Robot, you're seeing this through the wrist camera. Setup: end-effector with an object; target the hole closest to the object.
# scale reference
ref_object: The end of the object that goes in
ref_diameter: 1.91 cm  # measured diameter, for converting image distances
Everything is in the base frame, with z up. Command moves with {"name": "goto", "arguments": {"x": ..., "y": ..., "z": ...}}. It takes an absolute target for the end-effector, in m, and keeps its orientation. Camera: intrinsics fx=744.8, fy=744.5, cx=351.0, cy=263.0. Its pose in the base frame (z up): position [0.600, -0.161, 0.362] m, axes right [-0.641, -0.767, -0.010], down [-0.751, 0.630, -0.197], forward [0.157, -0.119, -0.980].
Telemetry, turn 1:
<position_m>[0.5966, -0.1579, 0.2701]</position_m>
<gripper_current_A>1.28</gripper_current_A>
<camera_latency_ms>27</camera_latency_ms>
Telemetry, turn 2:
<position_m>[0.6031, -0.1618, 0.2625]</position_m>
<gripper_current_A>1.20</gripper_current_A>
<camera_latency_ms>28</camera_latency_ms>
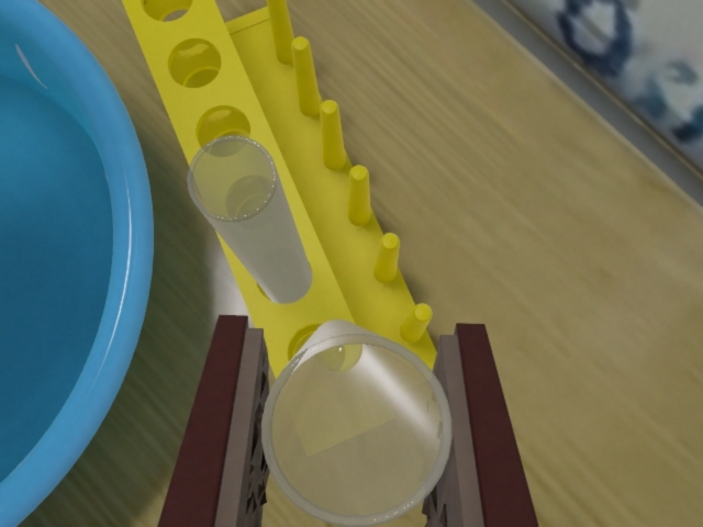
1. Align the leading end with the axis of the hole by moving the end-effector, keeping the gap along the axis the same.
{"name": "goto", "arguments": {"x": 0.6065, "y": -0.1541, "z": 0.2625}}
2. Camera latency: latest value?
28 ms
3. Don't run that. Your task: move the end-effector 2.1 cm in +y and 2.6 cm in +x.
{"name": "goto", "arguments": {"x": 0.6291, "y": -0.1408, "z": 0.2625}}
